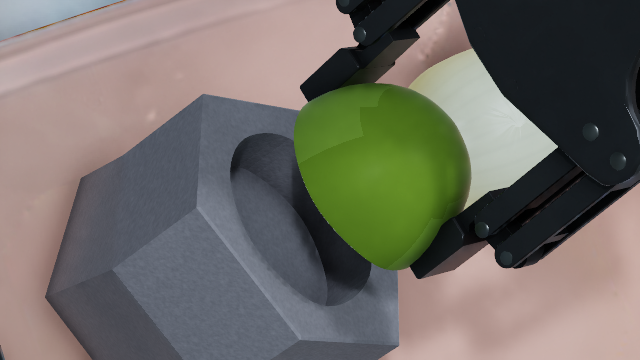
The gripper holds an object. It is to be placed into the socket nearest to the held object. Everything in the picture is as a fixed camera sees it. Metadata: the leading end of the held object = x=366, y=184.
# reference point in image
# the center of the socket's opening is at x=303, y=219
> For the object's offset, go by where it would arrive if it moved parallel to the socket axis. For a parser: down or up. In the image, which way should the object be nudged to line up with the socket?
up
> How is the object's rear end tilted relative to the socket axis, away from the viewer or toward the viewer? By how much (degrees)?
toward, 1°
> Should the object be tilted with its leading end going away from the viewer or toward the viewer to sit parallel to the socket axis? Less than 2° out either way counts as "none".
none
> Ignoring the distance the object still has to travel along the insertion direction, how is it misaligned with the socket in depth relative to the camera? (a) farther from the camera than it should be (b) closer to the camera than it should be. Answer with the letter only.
b
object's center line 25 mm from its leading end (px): x=432, y=136
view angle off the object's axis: 60°
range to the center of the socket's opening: 66.3 cm
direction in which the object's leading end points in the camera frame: [-0.69, 0.50, 0.52]
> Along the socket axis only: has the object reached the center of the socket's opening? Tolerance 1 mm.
no
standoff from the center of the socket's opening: 24.3 mm
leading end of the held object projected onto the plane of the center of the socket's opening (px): x=302, y=228
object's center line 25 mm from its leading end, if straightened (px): x=433, y=136
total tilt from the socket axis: 1°
